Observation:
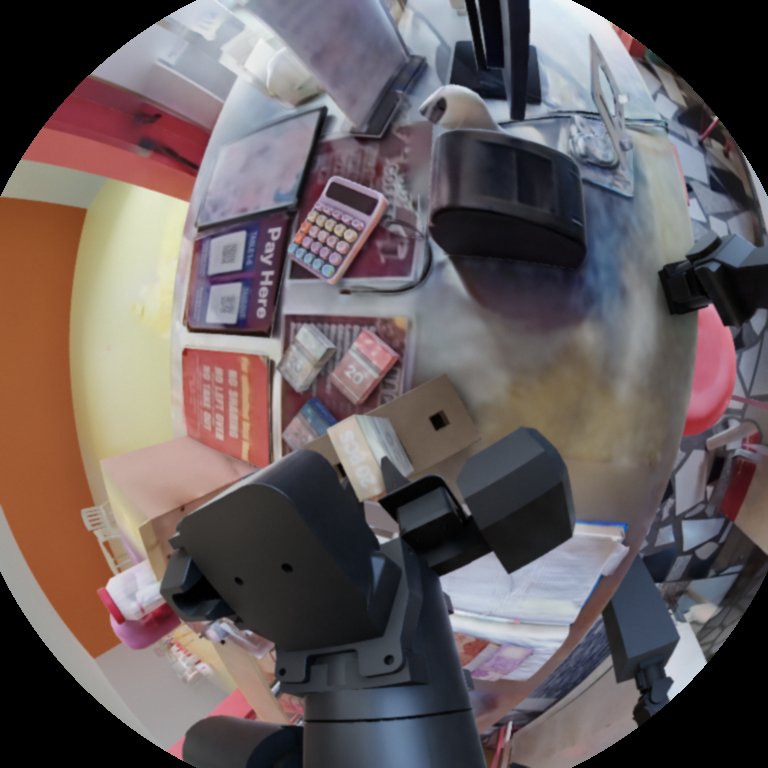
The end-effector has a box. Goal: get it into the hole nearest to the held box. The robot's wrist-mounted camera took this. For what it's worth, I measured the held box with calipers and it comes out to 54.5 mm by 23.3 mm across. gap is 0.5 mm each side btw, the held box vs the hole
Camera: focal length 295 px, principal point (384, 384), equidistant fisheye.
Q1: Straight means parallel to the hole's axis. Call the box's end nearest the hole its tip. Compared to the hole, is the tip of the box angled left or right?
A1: Right.
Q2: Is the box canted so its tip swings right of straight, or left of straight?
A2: Right
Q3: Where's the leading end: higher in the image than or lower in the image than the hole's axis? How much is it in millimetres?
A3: Lower, 3.6 mm
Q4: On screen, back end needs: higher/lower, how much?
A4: Higher, 4°
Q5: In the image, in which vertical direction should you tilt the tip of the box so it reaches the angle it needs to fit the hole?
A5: Down
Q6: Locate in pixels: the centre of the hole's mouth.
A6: (390, 445)
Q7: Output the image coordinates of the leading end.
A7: (390, 449)
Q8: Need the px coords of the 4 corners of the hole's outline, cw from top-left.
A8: (368, 427), (388, 417), (413, 464), (392, 474)
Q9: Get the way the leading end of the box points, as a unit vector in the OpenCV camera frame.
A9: [0.28, 0.14, 0.95]
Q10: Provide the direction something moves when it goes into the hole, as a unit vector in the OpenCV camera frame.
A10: [0.05, 0.21, 0.98]
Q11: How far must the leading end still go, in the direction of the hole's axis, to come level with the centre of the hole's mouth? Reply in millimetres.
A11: Hard to tell when looking along the axis: probably 26 to 57 mm. A look from the side would settle it.
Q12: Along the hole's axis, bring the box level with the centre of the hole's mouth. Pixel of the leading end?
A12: (391, 449)
